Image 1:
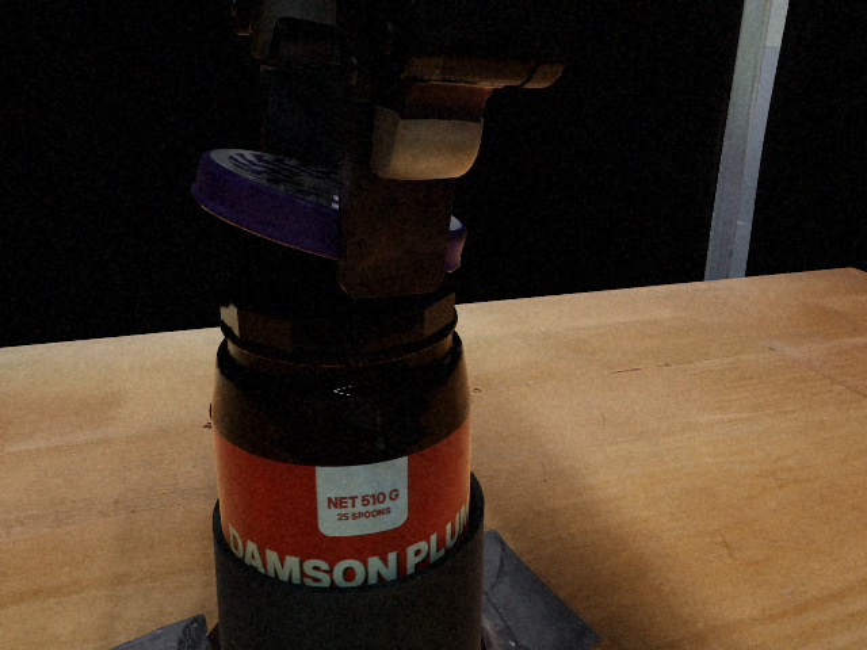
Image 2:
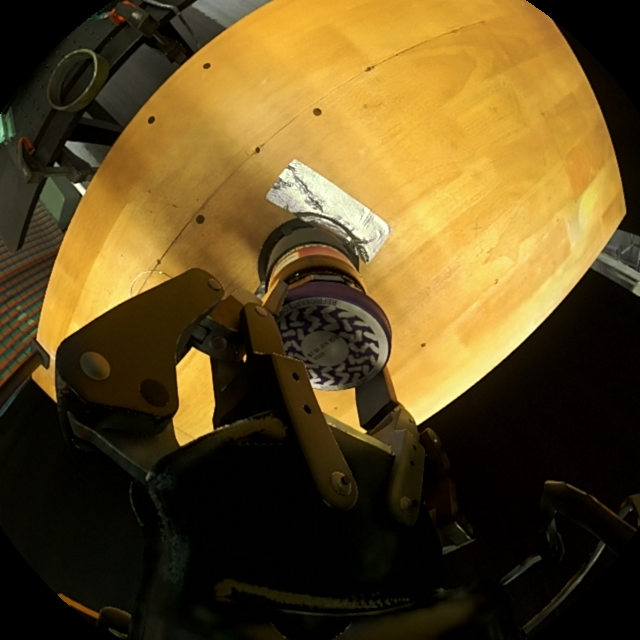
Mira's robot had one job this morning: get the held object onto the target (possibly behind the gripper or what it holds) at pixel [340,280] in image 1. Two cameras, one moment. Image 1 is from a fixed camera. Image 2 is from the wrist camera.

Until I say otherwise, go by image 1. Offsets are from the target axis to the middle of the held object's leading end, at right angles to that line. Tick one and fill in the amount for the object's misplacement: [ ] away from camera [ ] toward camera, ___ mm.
Toward camera, 1.7 mm
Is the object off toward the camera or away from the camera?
toward the camera
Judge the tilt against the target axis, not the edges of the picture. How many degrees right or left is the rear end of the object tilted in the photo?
16.4° right.
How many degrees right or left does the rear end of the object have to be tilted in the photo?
16.4° left.
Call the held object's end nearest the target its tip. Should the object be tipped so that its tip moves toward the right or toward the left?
Its tip should move toward the right.
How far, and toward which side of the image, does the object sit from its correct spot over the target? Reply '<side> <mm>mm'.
left 1.9mm
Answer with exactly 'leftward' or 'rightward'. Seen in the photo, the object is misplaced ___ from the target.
leftward
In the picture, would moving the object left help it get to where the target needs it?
No
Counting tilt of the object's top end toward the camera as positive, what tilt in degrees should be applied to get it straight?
2.0°
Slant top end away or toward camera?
toward
